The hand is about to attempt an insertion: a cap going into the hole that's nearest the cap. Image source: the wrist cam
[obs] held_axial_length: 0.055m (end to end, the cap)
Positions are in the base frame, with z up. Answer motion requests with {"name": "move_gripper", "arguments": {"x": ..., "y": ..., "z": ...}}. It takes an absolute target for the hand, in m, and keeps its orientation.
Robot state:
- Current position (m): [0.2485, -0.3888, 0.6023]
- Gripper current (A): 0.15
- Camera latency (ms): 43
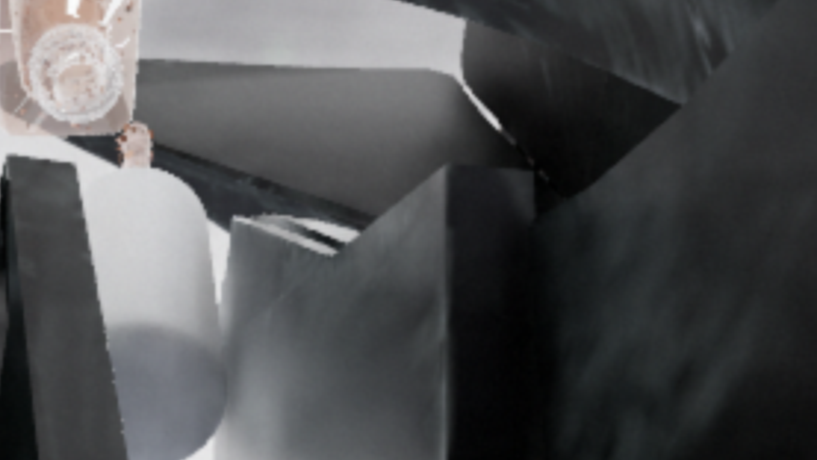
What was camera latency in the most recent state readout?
43 ms
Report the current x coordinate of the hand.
0.2485
